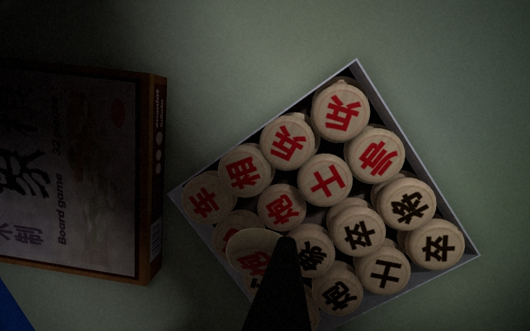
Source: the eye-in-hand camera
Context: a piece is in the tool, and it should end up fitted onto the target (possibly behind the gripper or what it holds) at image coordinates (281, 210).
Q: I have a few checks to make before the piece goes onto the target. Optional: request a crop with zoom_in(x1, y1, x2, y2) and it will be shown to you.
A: zoom_in(190, 180, 330, 320)
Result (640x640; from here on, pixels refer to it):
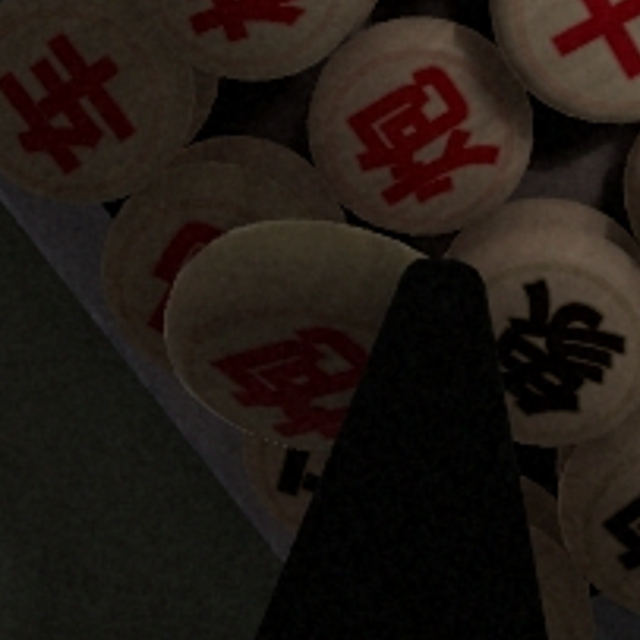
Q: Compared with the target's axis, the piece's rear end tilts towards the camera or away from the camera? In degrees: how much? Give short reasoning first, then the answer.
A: Leading end at [333, 301]
10 mm back along its center line: [311, 411]
If it were straight, that would be at [319, 367]
The difference has a component of 53.8 px away from the camera
At about 11.48 px/mm, that's 53.8 / 11.48 = 4.7 mm
Its rear end leans asin(4.7 / 10) = 28° that way, so its leading end points towards the camera
Final answer: 28 deg away
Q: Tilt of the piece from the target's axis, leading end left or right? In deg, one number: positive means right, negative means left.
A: 1
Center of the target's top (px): [418, 139]
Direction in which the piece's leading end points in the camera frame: [0.17, -0.63, 0.76]
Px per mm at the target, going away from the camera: 8.1
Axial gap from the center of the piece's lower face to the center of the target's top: 39.0 mm
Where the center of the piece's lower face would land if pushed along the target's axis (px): [367, 132]
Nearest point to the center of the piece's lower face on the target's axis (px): [402, 311]
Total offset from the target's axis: 5.9 mm
